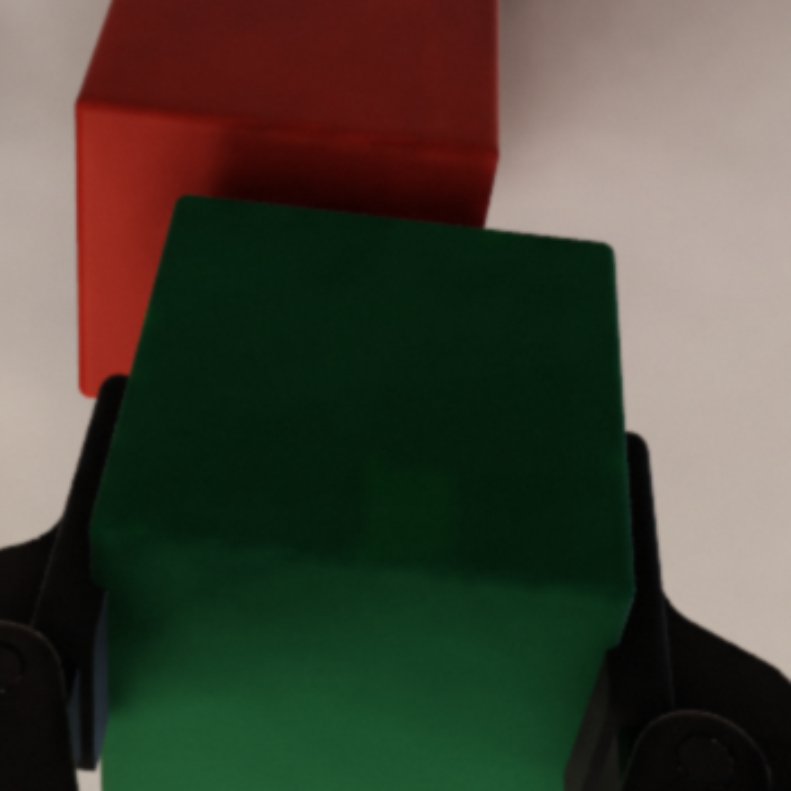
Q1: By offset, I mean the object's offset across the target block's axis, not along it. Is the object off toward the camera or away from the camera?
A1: away from the camera

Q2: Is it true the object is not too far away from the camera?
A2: No

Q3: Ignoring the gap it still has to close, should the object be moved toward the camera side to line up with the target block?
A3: Yes

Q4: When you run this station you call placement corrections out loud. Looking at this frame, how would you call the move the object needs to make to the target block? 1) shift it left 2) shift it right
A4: 1
